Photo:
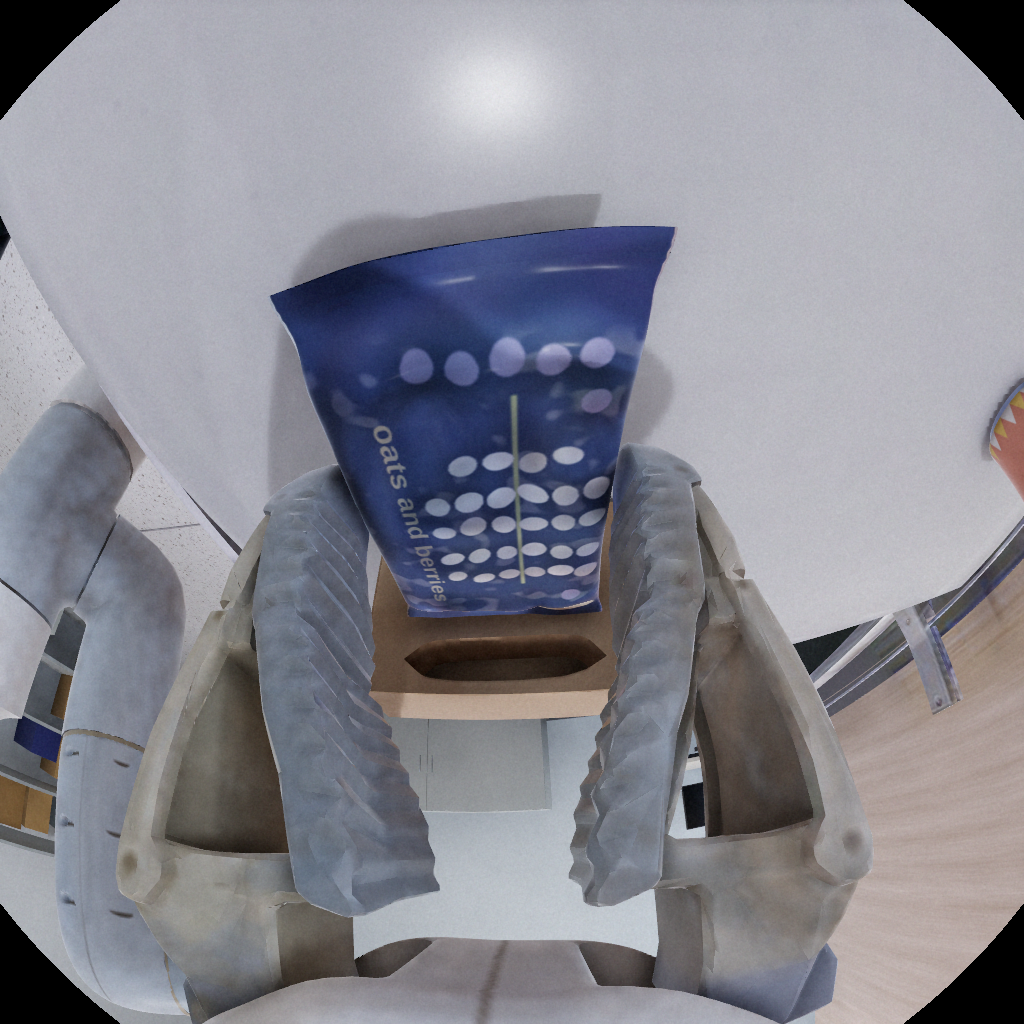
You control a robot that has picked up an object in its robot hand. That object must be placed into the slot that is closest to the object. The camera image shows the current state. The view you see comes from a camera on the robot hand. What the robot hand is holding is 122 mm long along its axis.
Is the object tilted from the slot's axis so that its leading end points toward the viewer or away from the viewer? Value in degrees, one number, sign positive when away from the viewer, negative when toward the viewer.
+0.4
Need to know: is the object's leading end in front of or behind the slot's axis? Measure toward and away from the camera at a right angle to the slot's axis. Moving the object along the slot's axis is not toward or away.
Behind
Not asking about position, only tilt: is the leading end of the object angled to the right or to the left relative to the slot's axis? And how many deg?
Right, 0.6 degrees
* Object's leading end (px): (503, 616)
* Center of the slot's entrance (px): (504, 658)
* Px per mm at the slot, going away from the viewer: 2.8
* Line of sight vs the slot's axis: 21.1 degrees
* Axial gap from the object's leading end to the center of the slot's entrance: 2 mm
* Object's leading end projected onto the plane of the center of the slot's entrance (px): (504, 618)
